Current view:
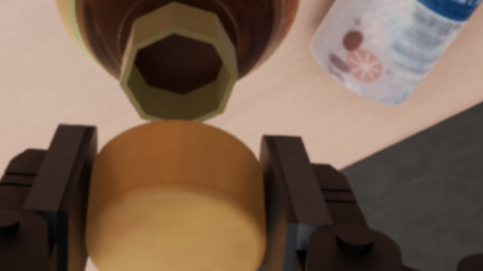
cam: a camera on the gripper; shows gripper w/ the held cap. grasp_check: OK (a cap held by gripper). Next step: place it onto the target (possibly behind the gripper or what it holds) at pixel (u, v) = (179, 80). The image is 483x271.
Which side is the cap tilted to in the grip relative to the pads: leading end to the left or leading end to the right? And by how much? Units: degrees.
0°
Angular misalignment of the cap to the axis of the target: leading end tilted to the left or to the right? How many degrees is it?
Right, 1°
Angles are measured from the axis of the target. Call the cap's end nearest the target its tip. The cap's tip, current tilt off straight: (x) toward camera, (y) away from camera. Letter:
x
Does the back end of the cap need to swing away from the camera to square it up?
No
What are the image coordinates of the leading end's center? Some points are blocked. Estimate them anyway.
(176, 177)
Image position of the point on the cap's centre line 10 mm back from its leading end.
(175, 221)
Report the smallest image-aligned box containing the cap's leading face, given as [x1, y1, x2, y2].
[91, 115, 262, 230]
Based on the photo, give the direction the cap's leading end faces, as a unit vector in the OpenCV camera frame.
[0.02, -0.64, 0.76]
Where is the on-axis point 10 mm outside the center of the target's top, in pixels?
(179, 104)
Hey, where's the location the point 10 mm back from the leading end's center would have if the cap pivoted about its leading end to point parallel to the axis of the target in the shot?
(176, 211)
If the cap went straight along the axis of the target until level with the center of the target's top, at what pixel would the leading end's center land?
(177, 80)
